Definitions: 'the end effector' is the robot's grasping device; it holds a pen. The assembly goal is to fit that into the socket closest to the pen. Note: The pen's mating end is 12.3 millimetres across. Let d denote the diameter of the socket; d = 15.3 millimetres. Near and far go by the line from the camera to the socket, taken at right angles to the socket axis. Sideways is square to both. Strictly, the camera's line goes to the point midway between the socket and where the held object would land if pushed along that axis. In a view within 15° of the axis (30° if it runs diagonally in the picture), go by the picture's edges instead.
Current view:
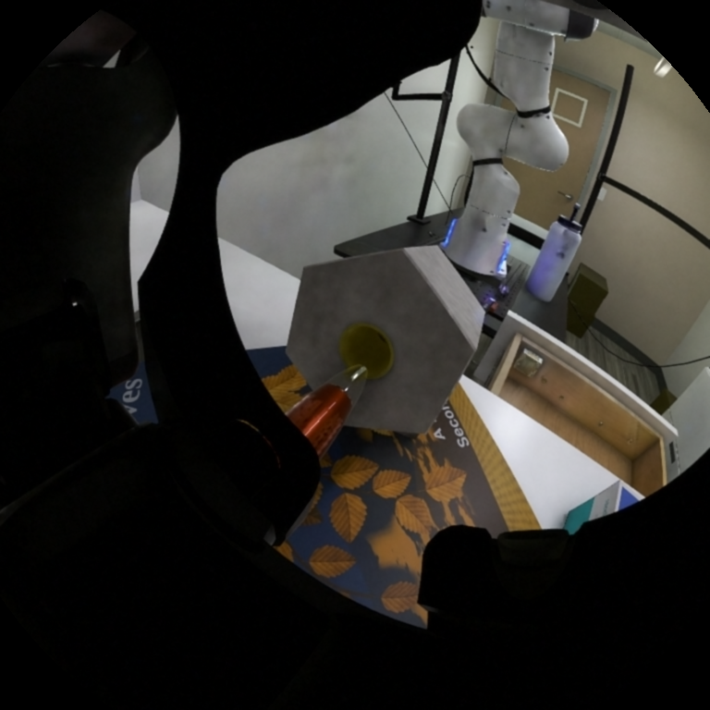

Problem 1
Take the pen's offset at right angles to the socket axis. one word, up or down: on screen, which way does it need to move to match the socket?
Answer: up
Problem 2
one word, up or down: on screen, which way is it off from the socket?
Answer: down
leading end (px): (362, 369)
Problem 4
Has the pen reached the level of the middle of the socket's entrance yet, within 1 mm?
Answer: yes
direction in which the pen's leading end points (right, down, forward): [0.47, -0.47, 0.74]
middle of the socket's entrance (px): (365, 351)
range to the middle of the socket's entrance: 8.4 cm
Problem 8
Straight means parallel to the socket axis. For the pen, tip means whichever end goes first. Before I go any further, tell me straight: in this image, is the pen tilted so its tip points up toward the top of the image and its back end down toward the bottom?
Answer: Yes
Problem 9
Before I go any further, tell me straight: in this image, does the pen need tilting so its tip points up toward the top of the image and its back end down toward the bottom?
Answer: No
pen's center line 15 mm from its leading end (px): (335, 399)
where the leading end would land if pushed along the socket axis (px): (363, 368)
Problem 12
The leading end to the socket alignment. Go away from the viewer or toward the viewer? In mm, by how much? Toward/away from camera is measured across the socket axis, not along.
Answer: 4.5 mm toward
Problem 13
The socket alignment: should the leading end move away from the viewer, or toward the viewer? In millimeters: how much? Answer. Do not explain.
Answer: 4.5 mm toward
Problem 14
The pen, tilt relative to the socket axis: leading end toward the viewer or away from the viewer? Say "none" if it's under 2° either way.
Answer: toward
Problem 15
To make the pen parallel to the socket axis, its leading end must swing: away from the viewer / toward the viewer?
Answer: away
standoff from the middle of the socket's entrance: 0.6 mm
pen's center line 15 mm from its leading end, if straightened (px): (336, 393)
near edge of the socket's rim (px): (383, 336)
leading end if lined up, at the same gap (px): (364, 352)
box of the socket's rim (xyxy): [341, 326, 390, 376]
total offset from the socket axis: 5.5 mm
